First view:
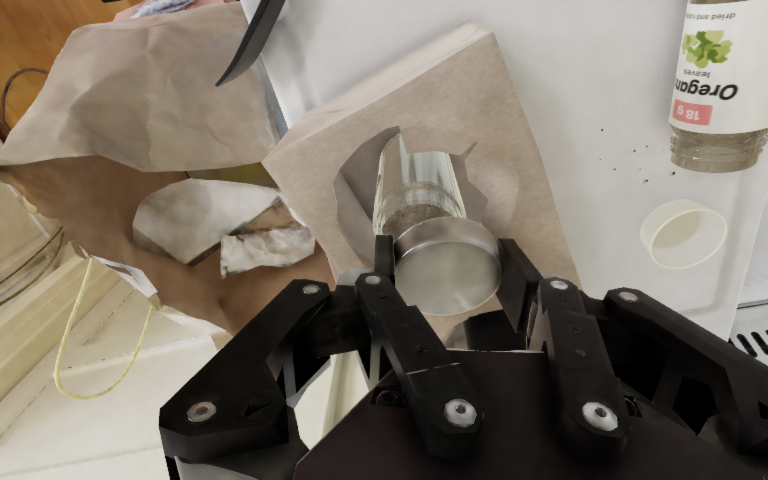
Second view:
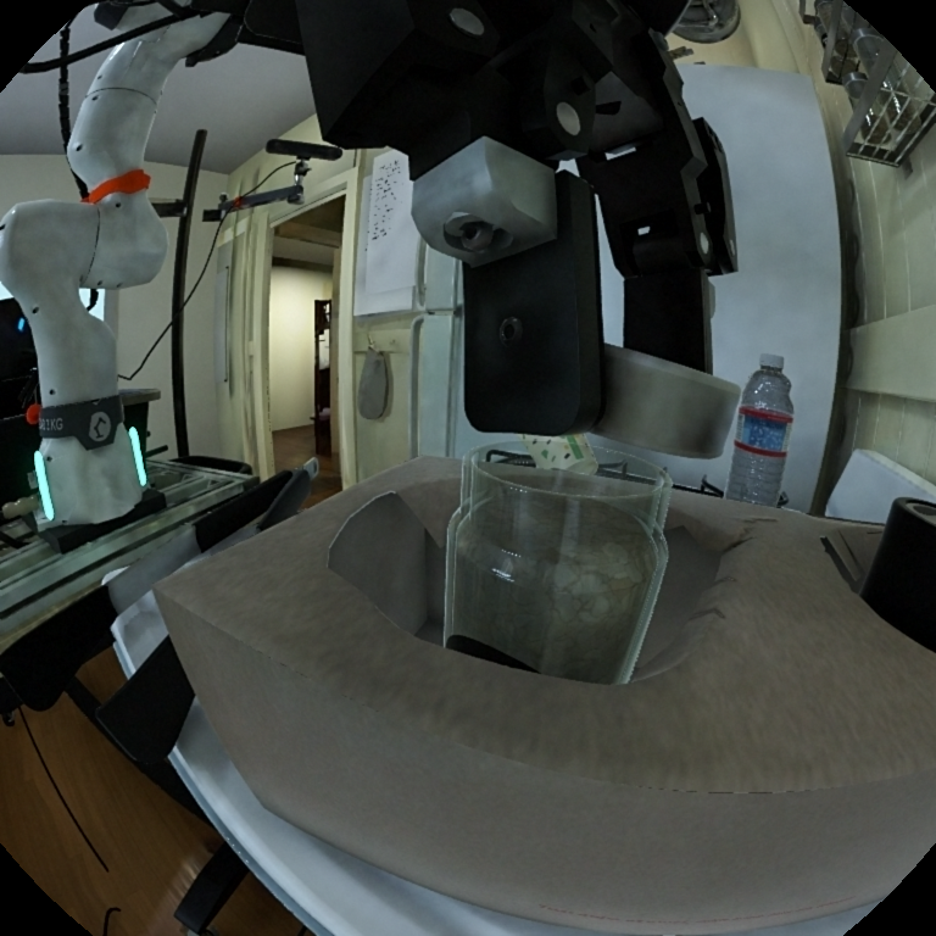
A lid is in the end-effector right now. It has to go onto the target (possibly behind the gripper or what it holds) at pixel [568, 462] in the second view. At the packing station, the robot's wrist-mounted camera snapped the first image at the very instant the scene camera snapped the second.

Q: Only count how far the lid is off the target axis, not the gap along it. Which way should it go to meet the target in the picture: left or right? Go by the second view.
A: Left
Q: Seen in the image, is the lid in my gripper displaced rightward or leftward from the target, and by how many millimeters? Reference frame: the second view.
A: Rightward, 7.2 mm
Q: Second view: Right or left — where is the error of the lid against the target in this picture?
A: Right
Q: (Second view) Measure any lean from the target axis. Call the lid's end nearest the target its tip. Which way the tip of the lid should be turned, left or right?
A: It should be turned to the right.
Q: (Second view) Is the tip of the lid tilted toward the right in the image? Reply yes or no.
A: no
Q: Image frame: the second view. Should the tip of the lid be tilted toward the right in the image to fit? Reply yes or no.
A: yes
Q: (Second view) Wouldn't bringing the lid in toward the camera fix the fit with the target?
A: Yes
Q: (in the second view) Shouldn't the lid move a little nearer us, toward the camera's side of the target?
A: Yes
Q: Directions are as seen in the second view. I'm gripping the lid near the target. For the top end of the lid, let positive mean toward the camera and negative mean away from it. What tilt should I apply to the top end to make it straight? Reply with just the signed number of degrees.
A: -3
